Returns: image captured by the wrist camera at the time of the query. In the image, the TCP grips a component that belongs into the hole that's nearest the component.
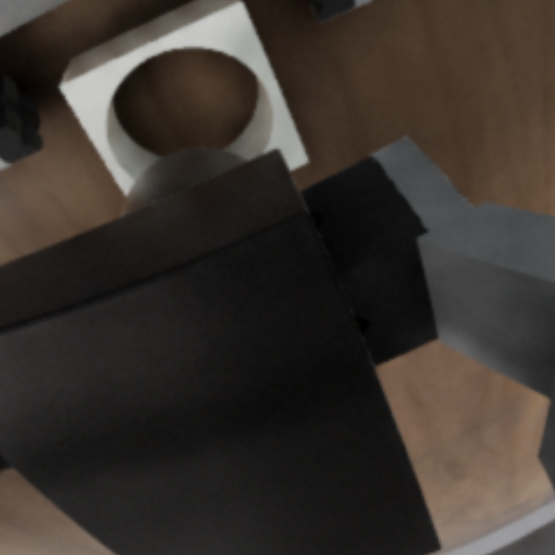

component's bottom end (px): [202, 221]
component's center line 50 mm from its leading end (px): [205, 377]
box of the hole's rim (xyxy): [106, 47, 271, 196]
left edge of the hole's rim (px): [107, 139]
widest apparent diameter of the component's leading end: 158 px
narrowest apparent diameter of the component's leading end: 139 px
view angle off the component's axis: 27.3 degrees
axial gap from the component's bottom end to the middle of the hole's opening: 19.2 mm
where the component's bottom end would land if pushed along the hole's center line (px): [196, 176]
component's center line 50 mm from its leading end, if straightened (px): [228, 411]
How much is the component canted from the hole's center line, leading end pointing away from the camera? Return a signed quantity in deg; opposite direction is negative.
+10.5
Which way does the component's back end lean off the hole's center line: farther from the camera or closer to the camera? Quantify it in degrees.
closer, 10.5 degrees
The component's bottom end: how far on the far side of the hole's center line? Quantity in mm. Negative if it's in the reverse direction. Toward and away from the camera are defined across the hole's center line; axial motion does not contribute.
+14.4
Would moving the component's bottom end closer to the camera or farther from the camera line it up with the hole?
closer
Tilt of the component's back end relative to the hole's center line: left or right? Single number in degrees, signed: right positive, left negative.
-3.0
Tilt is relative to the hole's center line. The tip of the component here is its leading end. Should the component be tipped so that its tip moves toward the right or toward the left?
Its tip should move toward the left.
